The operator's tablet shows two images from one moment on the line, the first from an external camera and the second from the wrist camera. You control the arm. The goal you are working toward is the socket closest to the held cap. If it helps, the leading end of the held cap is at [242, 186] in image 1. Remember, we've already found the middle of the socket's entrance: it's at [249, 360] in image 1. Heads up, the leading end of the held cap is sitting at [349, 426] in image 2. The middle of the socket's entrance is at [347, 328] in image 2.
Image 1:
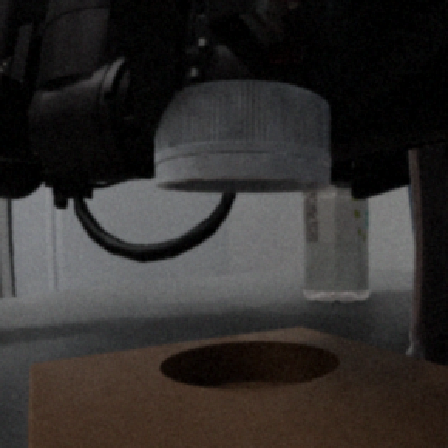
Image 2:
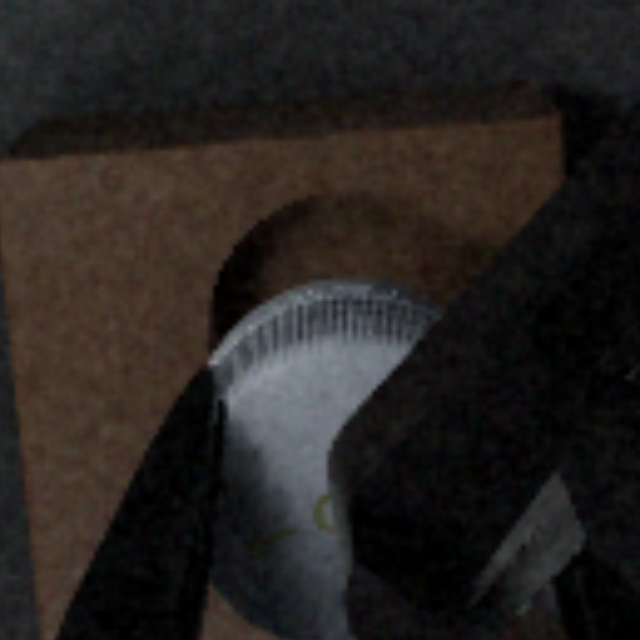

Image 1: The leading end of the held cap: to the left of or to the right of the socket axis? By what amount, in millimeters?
0 mm
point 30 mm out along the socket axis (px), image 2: [351, 420]
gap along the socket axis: 31 mm
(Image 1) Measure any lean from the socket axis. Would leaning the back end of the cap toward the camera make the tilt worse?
Yes
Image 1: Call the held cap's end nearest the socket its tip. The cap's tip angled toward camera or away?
away
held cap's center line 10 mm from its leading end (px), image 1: [242, 131]
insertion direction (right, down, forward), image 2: [-0.07, -0.12, 0.99]
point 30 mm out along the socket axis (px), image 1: [243, 193]
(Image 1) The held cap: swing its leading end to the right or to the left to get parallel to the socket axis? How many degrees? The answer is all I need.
2.1° right
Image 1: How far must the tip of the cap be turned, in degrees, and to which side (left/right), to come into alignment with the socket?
2.1 degrees, right
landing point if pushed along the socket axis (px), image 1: [248, 361]
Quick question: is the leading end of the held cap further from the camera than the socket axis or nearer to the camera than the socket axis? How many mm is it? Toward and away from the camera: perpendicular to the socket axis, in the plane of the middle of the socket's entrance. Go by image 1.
0 mm
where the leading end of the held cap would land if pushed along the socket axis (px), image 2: [345, 329]
